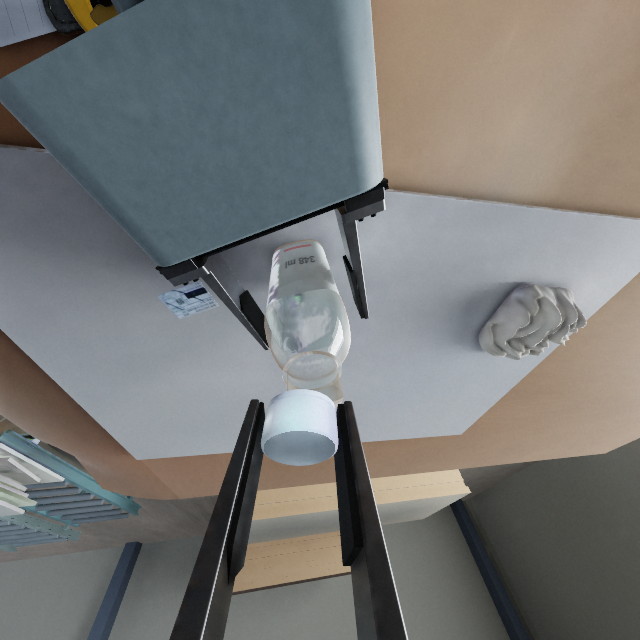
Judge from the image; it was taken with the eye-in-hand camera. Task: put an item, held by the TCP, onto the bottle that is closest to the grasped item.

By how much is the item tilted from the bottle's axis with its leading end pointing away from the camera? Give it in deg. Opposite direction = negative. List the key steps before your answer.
Leading end at x=301, y=410
20 mm back along its center line: x=299, y=448
If it were straight, that would be at x=303, y=449
The difference has a component of 1.2 px nearer to the camera
At about 0.86 px/mm, that's 1.2 / 0.86 = 1.4 mm
Its tail end leans asin(1.4 / 20) = 4° that way, so its leading end points further from the camera
So: 4
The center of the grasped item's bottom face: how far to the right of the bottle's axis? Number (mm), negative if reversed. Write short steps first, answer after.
Leading end at x=301, y=410, bottle at x=315, y=400
Gap along the axis ≈ 5.7 mm
Pushed straight on, it lands at x=301, y=401
Its miss has a component of 14.5 px to the left
Scale that way ≈ 1.74 px/mm
Offset = 14.5 / 1.74 = 8.3 mm
So: -8.3
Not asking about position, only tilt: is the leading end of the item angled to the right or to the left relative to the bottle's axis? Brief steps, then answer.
Leading end at x=301, y=410
20 mm back along its center line: x=299, y=448
If it were straight, that would be at x=303, y=449
The difference has a component of 3.9 px to the left
At about 2.1 px/mm, that's 3.9 / 2.1 = 1.9 mm
Its tail end leans asin(1.9 / 20) = 5° that way, so its leading end points to the right
So: right
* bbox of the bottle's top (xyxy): [287, 383, 343, 415]
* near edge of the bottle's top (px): x=314, y=383
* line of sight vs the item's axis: 57°
